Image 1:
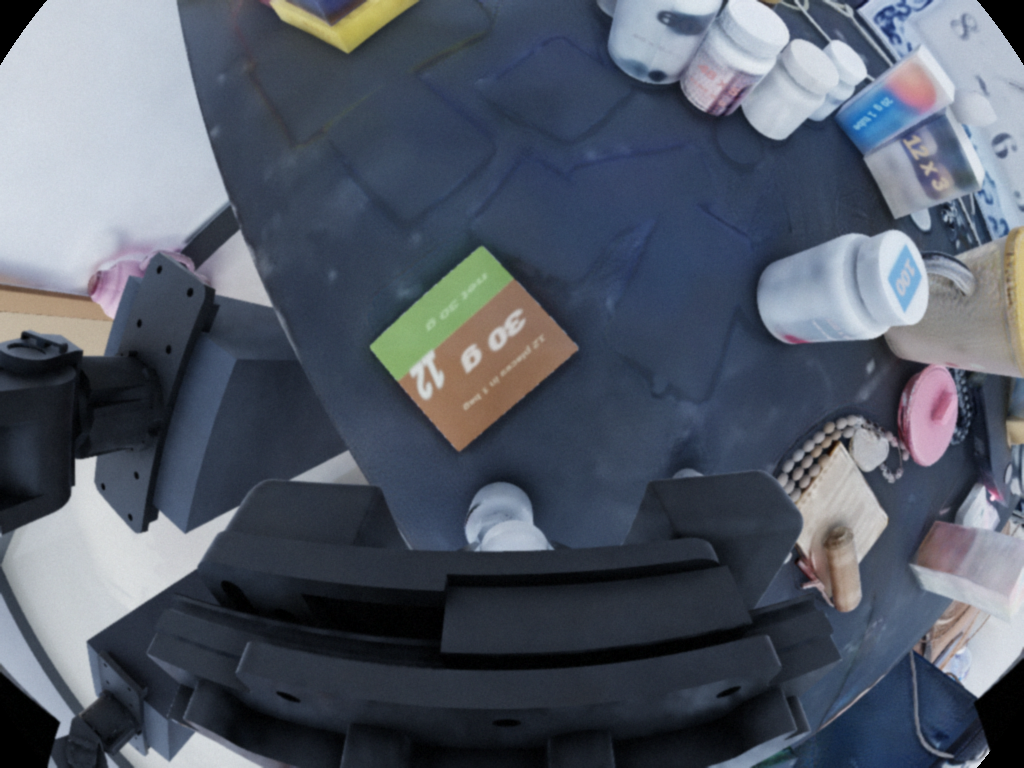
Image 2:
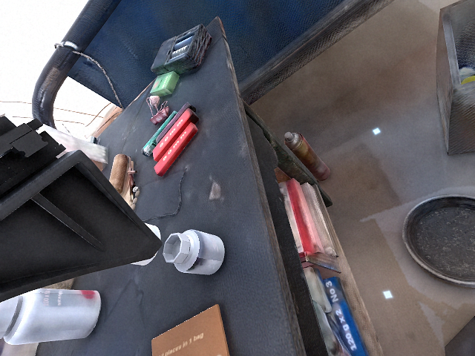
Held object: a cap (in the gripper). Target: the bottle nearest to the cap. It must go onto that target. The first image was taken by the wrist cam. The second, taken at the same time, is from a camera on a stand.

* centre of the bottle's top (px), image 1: (497, 542)
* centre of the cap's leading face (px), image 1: (514, 549)
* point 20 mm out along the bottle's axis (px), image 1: (495, 562)
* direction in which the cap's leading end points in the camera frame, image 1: [0.00, -0.05, 1.00]
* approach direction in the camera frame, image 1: [0.01, -0.04, 1.00]
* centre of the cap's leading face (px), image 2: (150, 245)
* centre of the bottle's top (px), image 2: (172, 247)
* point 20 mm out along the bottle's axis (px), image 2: (148, 242)
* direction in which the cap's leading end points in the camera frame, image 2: [0.61, 0.38, 0.69]
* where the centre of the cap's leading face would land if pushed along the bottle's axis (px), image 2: (165, 248)
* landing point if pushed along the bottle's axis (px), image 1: (514, 536)
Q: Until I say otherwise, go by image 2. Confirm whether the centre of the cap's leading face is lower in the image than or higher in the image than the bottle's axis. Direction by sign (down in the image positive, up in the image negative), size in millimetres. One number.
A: +1.7
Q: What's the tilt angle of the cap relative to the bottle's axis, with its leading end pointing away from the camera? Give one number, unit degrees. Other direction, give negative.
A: 0
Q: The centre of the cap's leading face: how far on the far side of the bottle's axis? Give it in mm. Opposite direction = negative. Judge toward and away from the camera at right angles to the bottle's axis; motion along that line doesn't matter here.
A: +7.7
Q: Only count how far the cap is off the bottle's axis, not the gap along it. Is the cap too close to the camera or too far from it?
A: Too far
